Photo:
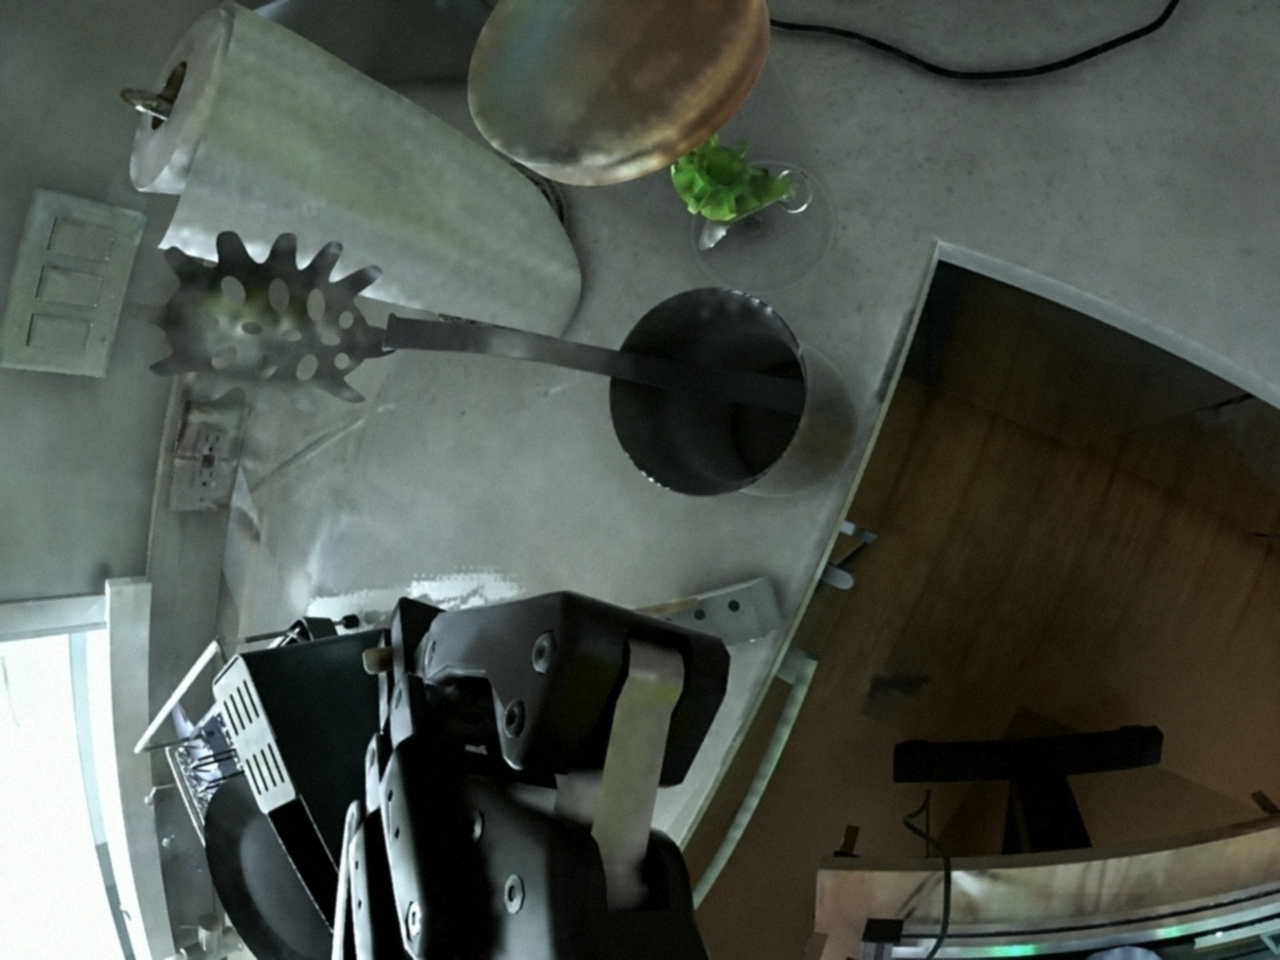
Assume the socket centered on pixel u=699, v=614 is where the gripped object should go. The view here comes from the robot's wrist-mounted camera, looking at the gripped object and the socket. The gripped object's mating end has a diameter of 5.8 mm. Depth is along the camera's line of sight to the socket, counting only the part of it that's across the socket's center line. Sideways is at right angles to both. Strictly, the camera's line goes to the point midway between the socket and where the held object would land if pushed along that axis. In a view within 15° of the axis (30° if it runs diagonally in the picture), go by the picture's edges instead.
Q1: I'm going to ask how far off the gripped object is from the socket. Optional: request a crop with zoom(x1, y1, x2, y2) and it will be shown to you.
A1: zoom(650, 550, 750, 650)
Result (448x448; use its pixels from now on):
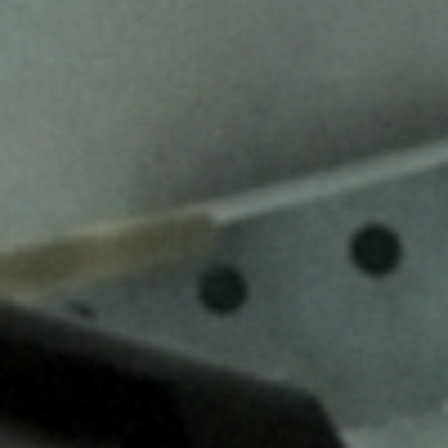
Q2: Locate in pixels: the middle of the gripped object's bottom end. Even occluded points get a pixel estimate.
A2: [200, 229]
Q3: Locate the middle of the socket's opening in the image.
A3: [221, 289]
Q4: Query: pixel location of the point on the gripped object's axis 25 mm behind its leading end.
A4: [131, 244]
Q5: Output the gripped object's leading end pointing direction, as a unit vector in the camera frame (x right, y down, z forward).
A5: [0.41, 0.10, 0.91]
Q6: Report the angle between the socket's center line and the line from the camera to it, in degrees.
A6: 23.8
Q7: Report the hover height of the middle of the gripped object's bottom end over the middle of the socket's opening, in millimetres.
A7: 1
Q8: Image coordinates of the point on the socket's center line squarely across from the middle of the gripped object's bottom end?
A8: [219, 290]
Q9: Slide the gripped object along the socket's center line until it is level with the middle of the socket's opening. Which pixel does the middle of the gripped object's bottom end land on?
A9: [202, 228]
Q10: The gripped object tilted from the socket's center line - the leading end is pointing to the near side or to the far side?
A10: far side
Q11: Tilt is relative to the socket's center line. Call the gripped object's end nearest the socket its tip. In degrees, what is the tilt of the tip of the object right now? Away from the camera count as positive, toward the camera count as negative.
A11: +4.6°
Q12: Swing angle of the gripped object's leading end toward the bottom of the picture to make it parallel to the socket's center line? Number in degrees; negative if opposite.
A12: -4.0
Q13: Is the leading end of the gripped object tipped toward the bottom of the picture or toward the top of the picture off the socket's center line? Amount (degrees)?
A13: 4.0° down
